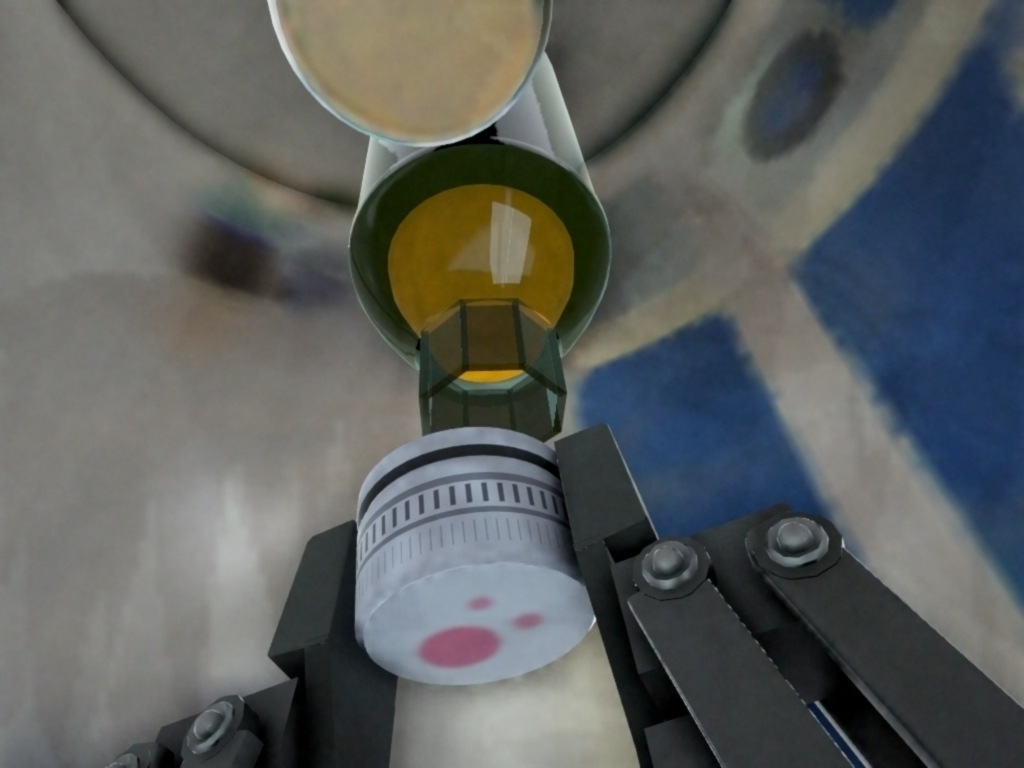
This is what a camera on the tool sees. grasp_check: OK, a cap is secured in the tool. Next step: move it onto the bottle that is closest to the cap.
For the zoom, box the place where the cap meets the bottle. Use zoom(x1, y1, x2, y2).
zoom(260, 260, 680, 680)
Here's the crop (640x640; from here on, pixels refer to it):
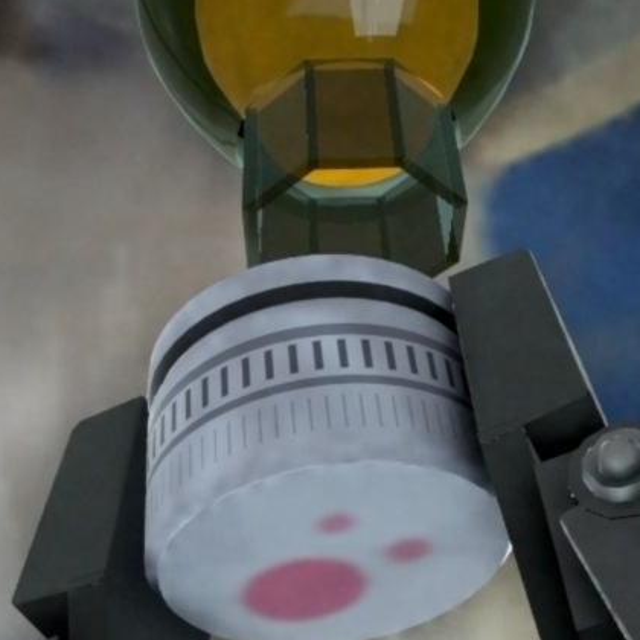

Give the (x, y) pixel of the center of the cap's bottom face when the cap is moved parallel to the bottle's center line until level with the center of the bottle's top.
[312, 238]

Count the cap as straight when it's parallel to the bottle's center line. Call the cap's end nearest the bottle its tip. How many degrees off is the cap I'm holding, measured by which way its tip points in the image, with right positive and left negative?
-4°

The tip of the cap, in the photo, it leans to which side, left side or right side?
left

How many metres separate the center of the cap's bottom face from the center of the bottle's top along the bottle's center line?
0.0157 m

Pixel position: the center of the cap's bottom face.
[316, 370]

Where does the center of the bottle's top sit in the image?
[355, 237]

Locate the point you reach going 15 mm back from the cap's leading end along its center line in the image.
[333, 522]

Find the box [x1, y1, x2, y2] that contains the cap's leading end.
[148, 253, 476, 465]

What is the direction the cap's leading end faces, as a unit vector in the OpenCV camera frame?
[-0.14, -0.65, 0.75]

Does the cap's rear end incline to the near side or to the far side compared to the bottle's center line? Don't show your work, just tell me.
Near side

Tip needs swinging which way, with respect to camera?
Toward the camera.

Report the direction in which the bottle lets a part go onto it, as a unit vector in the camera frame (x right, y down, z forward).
[-0.07, -0.72, 0.69]

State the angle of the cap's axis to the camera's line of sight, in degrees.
51°
